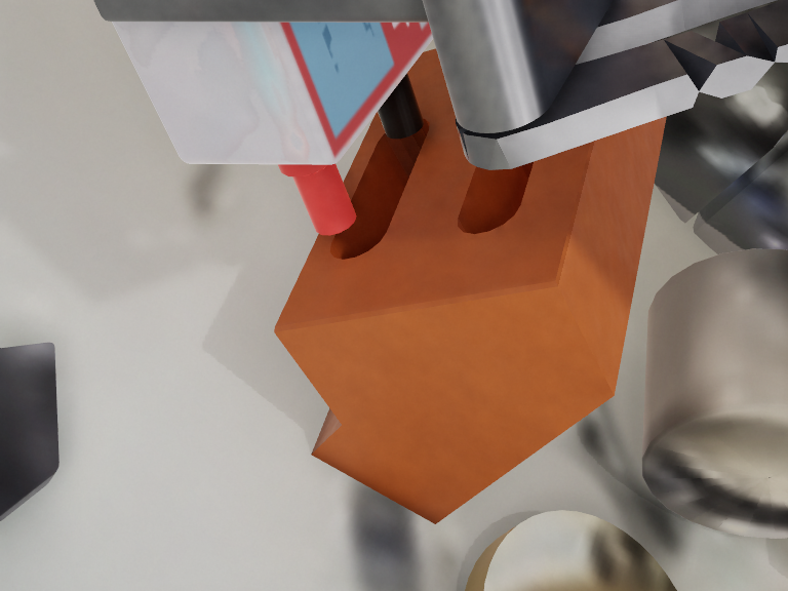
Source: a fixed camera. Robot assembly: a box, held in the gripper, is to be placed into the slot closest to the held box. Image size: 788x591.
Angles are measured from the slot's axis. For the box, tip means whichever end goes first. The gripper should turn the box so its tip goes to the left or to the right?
So the tip goes to the right.
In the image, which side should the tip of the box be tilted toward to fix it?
Right
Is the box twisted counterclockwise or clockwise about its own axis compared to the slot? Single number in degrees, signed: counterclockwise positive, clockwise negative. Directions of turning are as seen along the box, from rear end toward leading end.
-8.7
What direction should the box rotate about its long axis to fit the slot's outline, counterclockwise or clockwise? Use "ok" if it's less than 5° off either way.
counterclockwise
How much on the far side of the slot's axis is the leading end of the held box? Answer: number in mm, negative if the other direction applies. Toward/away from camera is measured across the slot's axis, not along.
-0.1
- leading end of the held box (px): (371,172)
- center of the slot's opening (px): (381,184)
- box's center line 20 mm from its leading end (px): (336,81)
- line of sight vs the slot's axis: 61.2°
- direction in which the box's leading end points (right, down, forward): [0.30, 0.75, 0.59]
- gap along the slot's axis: 3.4 mm
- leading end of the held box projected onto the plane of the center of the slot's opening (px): (379,186)
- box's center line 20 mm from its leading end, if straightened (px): (321,87)
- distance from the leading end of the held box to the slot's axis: 0.5 mm
